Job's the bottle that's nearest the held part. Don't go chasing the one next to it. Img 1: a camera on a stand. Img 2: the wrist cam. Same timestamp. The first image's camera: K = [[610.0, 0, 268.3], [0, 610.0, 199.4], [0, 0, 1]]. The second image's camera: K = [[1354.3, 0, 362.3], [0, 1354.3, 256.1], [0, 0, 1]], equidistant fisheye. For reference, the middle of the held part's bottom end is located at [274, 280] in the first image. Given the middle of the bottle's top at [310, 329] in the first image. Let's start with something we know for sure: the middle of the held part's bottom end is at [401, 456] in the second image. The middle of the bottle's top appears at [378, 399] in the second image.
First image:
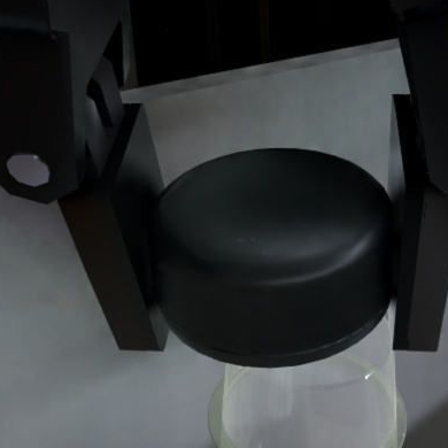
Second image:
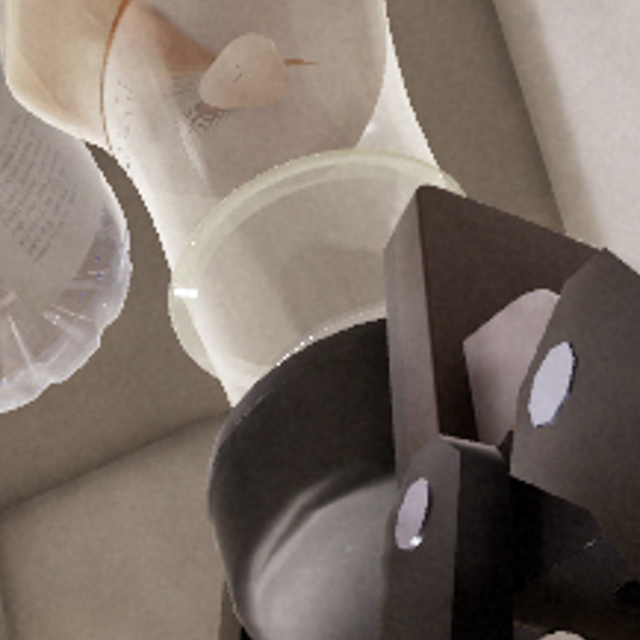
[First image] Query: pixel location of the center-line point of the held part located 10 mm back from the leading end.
[270, 232]
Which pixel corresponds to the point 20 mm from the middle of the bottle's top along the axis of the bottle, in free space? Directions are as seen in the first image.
[312, 235]
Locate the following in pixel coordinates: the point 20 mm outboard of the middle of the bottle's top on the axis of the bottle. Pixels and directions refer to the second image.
[436, 540]
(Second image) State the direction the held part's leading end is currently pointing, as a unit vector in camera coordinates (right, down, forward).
[-0.20, -0.62, 0.76]
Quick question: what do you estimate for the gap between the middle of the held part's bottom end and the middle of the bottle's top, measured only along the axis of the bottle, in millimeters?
14.1
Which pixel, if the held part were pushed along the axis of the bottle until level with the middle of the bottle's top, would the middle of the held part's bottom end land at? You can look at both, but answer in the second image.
[360, 357]
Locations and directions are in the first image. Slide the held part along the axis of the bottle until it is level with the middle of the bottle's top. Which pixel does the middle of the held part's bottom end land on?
[275, 346]
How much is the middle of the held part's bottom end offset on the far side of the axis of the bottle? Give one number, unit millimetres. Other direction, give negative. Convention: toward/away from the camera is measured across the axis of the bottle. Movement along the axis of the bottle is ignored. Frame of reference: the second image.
-8.2
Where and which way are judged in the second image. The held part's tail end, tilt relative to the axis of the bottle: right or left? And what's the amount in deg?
4 degrees left
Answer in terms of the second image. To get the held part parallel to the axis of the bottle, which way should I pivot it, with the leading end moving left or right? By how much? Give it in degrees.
4 degrees left
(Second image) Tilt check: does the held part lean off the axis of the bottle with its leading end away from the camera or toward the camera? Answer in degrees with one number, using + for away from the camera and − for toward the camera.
+6
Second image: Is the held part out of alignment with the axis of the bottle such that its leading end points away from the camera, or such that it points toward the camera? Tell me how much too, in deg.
6 degrees away
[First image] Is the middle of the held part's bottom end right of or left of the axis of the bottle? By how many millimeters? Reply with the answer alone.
6.4 mm left
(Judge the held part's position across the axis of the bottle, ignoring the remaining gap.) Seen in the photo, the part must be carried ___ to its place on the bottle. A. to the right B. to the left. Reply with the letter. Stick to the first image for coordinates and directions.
A
